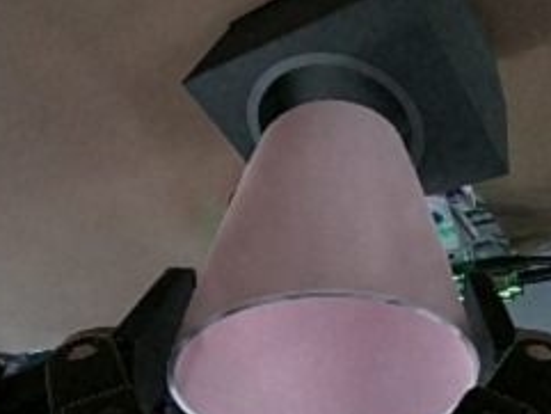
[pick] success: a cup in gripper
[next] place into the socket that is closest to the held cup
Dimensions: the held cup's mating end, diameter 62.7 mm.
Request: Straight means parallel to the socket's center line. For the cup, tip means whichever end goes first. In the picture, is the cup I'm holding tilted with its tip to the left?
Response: Yes

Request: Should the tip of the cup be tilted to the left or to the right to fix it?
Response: The tip should be tilted to the right.

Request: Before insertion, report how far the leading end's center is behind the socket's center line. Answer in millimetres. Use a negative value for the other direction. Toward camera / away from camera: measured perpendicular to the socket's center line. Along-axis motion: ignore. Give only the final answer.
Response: -4.7

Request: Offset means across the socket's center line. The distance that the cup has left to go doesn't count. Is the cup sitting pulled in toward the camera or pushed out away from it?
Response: Pulled in toward the camera, 4.7 mm.
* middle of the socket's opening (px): [333, 132]
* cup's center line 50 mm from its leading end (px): [329, 268]
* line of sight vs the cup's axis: 41°
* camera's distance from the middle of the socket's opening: 21.6 cm
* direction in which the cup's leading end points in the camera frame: [-0.05, -0.59, 0.81]
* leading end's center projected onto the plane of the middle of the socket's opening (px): [342, 126]
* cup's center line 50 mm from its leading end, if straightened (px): [292, 264]
